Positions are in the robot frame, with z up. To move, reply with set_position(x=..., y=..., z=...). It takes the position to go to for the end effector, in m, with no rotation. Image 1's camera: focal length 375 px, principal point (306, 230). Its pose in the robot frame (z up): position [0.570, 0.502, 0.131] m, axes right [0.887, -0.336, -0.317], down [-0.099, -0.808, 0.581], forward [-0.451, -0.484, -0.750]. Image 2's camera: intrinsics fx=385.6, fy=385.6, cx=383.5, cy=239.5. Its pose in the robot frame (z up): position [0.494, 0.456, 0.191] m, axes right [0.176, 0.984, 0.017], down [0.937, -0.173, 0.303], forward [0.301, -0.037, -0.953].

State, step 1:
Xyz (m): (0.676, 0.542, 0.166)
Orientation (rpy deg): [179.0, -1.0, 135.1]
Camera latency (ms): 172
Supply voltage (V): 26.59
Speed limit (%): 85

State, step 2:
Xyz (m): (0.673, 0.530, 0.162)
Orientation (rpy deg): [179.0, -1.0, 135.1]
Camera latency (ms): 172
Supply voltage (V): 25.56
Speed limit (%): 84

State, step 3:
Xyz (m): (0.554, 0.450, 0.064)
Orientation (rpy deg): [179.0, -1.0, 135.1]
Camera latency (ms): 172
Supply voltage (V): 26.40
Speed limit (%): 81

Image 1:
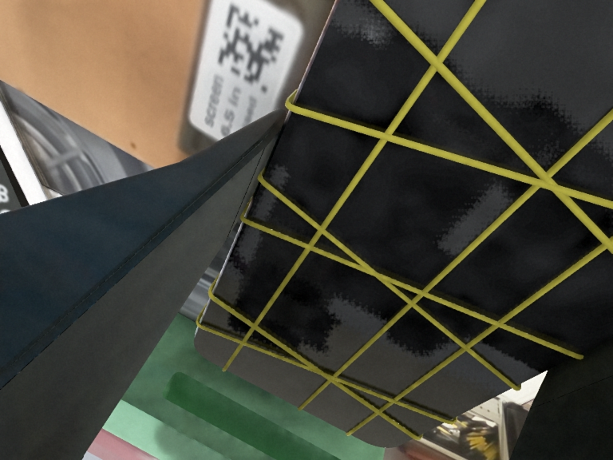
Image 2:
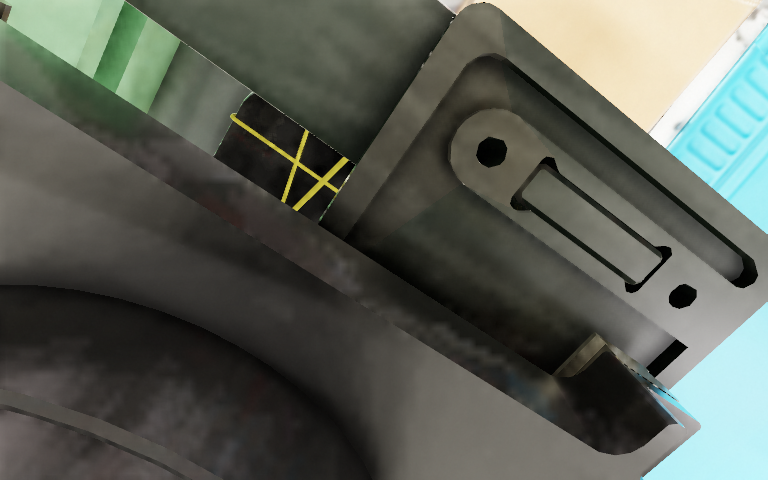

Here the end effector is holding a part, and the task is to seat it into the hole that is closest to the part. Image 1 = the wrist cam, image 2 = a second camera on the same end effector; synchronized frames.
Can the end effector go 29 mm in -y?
set_position(x=0.554, y=0.421, z=0.064)
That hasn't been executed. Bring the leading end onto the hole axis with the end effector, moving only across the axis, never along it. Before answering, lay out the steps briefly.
Now at (0.554, 0.450, 0.064)
Move by (-0.001, 0.001, 0.004)
x: 0.554 - 0.001 = 0.553
y: 0.450 + 0.001 = 0.451
z: 0.064 + 0.004 = 0.068
Answer: set_position(x=0.553, y=0.451, z=0.068)
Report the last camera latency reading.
172 ms
